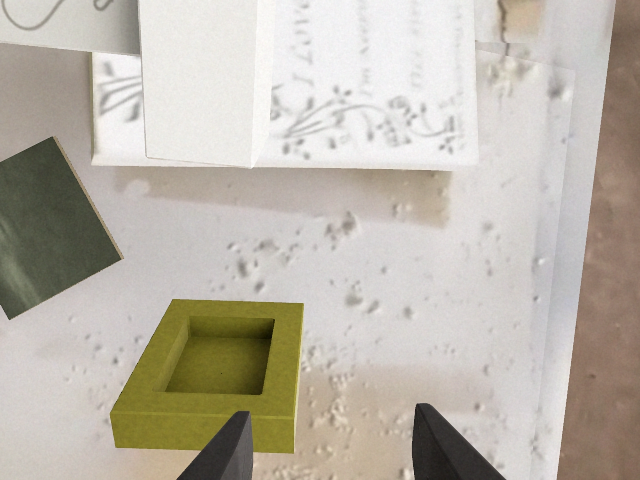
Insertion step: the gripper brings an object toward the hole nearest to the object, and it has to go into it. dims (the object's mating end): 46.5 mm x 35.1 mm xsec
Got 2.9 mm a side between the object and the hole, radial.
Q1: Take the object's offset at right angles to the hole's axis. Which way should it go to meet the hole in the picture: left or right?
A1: Left
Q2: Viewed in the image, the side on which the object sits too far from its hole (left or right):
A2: Right
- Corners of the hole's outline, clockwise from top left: [186, 315], [275, 318], [261, 395], [150, 391]
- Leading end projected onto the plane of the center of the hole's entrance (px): [224, 340]
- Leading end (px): [214, 146]
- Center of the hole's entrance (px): [220, 350]
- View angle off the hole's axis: 55°
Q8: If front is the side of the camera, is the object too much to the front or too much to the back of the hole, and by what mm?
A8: Too much to the back, 7.5 mm.
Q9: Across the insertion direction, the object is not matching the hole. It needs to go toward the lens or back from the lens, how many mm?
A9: Toward the lens, 7.5 mm.
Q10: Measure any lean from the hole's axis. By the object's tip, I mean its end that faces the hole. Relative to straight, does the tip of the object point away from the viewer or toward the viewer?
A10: away
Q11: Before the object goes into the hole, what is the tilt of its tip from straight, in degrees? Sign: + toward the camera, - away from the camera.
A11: -2°
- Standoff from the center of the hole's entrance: 84.3 mm
